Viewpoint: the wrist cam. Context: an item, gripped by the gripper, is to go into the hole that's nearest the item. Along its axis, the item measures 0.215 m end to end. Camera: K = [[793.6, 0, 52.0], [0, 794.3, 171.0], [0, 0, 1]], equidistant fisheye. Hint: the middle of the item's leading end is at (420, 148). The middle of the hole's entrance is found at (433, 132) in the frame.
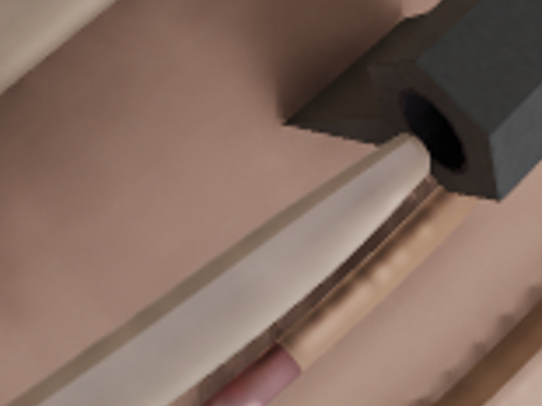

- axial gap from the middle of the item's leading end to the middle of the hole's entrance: 3.0 mm
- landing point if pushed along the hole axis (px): (434, 135)
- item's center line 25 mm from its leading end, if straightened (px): (300, 257)
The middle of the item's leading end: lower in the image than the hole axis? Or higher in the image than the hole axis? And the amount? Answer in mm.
lower, 0.4 mm
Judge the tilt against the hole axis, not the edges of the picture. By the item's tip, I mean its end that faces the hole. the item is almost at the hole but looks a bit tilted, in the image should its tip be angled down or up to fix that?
its tip should be angled up.
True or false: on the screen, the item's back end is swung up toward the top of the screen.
True
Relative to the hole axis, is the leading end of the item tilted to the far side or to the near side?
near side
